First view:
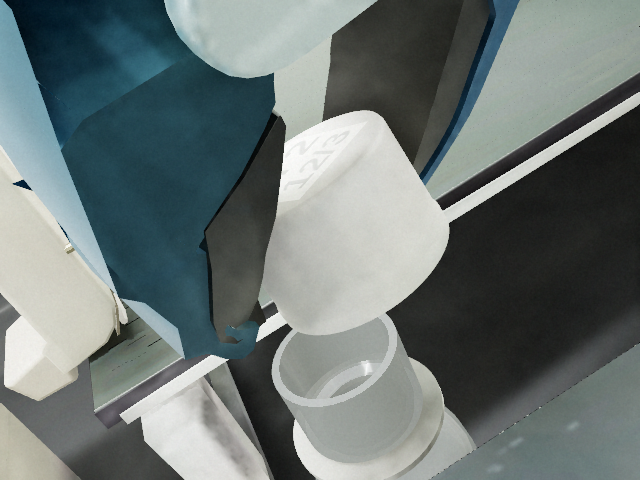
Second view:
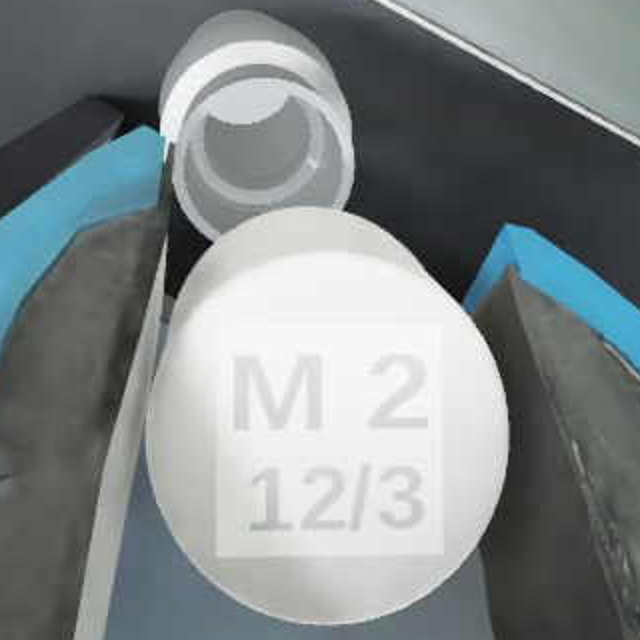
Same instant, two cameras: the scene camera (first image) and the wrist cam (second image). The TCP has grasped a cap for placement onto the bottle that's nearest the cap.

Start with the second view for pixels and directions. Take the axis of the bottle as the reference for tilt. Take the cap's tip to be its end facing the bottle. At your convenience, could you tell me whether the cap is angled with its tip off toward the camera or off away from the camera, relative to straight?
Away

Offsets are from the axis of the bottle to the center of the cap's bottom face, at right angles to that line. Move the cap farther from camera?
No

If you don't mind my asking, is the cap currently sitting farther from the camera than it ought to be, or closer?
farther
